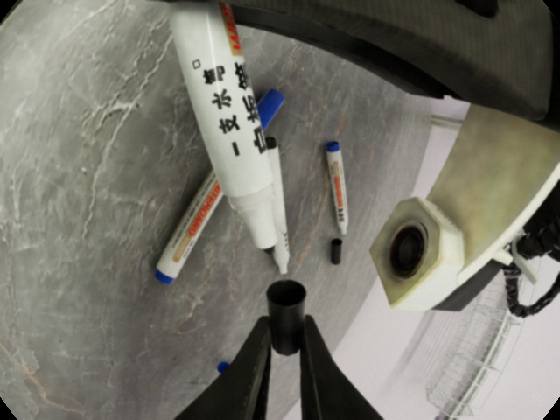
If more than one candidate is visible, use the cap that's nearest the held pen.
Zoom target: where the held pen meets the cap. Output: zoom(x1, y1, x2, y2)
zoom(160, 150, 370, 360)
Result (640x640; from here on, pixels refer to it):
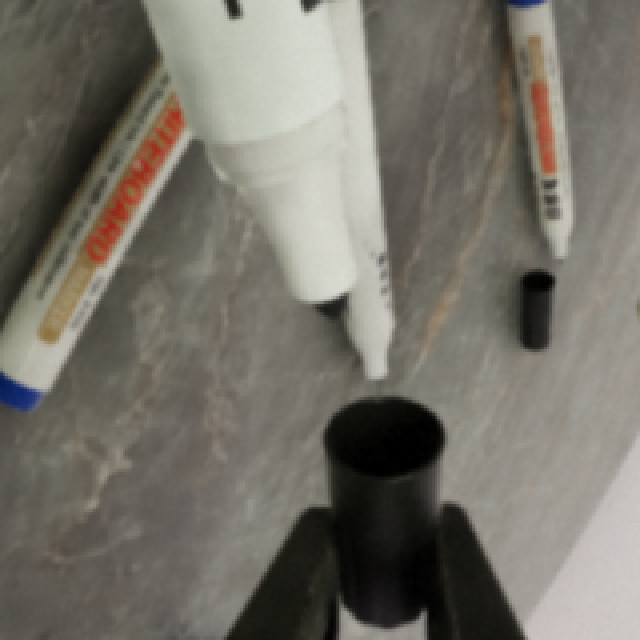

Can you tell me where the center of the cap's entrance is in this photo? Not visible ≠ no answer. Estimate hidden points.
(384, 435)

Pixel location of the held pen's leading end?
(336, 317)

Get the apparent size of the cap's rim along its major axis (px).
107 px

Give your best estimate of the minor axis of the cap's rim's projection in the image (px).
73 px

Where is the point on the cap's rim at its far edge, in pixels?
(382, 400)

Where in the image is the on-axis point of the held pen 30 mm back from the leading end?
(246, 34)

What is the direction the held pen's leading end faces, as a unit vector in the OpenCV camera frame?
[0.22, 0.84, 0.50]

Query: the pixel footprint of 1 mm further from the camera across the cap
6.0

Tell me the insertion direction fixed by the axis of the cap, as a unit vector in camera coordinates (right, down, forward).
[0.03, 0.91, 0.41]

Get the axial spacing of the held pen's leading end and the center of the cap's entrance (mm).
17.4 mm

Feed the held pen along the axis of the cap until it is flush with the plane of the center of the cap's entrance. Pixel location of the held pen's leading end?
(344, 440)

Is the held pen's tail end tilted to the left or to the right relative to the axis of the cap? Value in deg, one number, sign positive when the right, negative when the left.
-11

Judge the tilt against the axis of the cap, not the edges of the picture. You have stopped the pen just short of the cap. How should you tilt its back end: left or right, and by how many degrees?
Right, 11°

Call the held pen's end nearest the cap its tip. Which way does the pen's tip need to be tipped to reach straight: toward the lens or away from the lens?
Toward the lens, by 6°.

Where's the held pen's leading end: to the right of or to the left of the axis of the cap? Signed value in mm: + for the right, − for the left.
-4.6
